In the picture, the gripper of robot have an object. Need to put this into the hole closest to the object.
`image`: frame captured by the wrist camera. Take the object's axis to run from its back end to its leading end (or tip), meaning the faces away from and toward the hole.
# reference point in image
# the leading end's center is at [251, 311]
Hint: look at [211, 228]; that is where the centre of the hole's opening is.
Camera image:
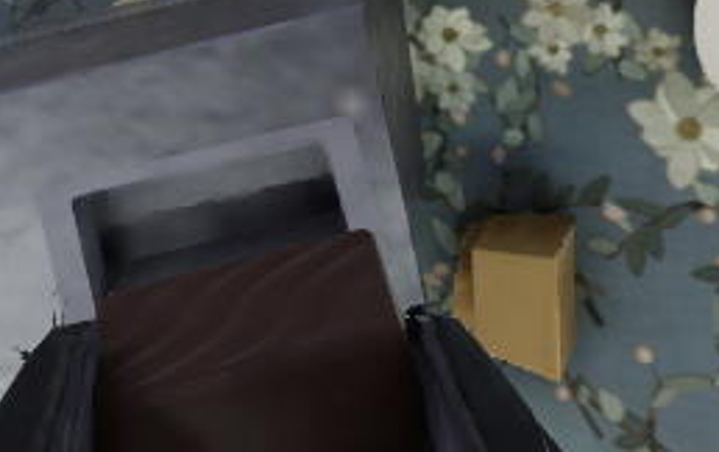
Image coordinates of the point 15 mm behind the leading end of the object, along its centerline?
[253, 399]
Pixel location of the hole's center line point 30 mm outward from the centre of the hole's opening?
[221, 377]
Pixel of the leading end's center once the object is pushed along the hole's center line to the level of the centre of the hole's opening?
[238, 206]
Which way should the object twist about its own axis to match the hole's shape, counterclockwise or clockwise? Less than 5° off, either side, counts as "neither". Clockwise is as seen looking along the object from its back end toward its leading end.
neither
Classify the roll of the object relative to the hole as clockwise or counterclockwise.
Counterclockwise
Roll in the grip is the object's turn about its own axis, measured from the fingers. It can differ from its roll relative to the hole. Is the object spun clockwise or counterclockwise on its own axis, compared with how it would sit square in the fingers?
Counterclockwise
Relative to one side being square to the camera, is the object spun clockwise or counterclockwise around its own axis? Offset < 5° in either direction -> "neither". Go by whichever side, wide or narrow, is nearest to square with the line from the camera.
Counterclockwise
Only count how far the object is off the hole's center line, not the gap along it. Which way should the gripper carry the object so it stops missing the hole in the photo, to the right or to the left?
It should carry it to the left.
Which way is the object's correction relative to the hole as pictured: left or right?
Left
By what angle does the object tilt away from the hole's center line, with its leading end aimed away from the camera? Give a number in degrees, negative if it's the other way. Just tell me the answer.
3
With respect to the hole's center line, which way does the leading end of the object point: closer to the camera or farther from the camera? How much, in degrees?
3° farther
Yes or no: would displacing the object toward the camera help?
No
